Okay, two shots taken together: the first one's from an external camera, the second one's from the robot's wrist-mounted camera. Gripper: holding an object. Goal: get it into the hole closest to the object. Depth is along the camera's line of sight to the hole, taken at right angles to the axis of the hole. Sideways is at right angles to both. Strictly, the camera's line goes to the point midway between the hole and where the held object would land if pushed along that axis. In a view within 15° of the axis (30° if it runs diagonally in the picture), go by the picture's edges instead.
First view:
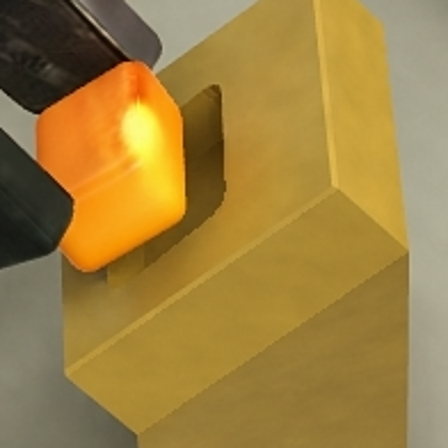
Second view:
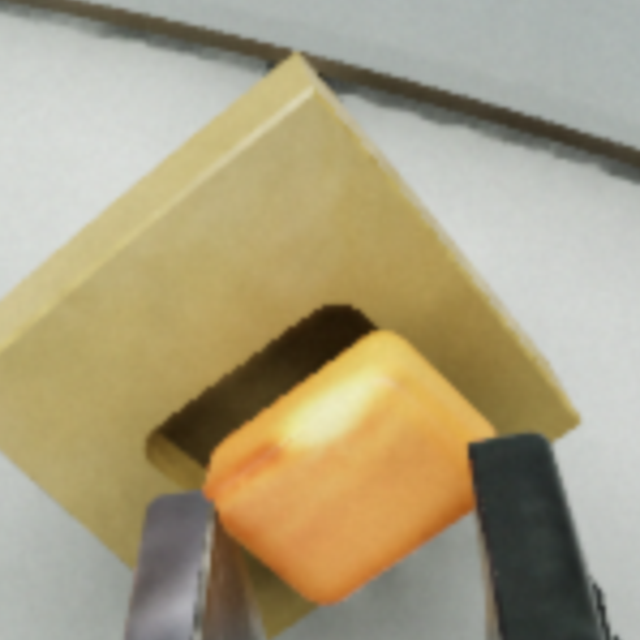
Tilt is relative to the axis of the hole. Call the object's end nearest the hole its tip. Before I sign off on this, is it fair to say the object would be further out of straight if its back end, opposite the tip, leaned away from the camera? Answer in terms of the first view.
No

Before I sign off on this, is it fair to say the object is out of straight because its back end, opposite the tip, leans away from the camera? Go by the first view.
No

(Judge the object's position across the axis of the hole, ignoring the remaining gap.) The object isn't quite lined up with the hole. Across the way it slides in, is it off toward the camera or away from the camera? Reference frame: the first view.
toward

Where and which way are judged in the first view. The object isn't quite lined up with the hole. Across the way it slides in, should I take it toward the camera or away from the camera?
away
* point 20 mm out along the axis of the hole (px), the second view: [329, 553]

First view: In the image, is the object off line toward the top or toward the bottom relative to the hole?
Toward the bottom

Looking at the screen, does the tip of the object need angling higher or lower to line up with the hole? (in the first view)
Higher

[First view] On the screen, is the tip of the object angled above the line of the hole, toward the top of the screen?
No
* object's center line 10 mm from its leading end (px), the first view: [94, 146]
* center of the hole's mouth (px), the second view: [304, 433]
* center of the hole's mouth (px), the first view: [164, 185]
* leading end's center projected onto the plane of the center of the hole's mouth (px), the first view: [154, 212]
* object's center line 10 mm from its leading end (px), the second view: [356, 483]
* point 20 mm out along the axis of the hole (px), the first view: [56, 92]
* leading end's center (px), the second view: [350, 439]
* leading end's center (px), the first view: [138, 198]
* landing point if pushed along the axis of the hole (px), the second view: [346, 423]
